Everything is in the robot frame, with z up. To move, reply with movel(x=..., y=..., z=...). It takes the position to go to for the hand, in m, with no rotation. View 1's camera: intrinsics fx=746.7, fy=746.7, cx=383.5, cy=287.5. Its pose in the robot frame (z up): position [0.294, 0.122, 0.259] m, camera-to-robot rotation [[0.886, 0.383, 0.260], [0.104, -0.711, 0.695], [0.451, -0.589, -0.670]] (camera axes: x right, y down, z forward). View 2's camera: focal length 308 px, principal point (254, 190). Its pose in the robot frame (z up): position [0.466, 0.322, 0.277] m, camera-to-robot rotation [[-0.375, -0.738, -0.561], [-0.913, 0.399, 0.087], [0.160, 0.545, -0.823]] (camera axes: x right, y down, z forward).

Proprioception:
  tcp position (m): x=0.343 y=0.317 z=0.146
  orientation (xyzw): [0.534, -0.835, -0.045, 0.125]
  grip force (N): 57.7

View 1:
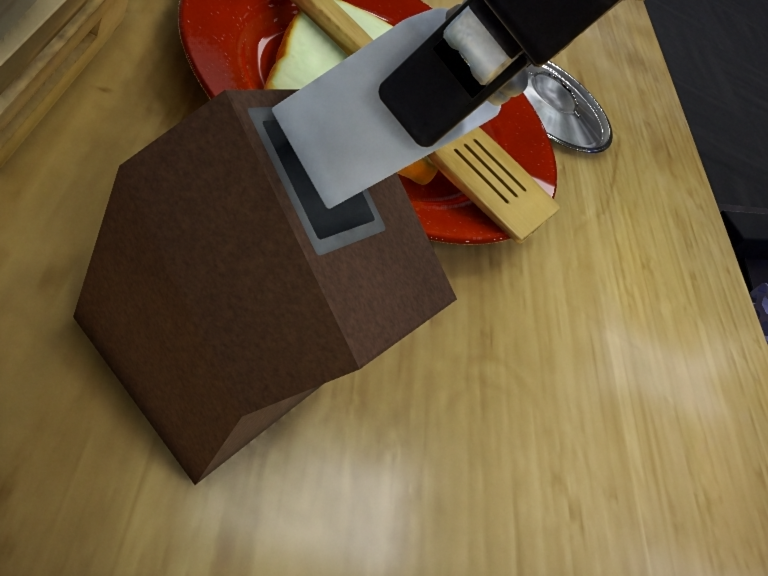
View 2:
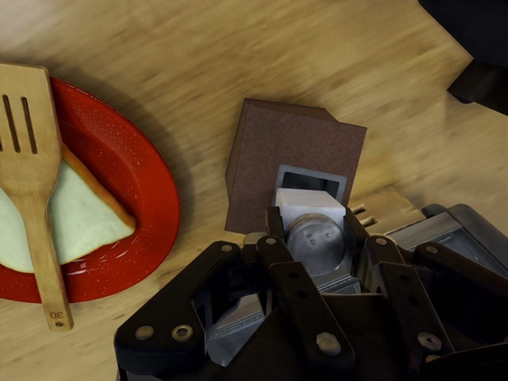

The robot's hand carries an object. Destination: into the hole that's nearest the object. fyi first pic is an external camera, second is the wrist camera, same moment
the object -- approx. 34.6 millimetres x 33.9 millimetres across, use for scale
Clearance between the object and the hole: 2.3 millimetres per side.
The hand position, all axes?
x=0.343 y=0.317 z=0.146
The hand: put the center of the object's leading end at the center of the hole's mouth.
movel(x=0.346, y=0.310, z=0.142)
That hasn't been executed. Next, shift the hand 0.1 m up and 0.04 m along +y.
movel(x=0.343, y=0.357, z=0.246)
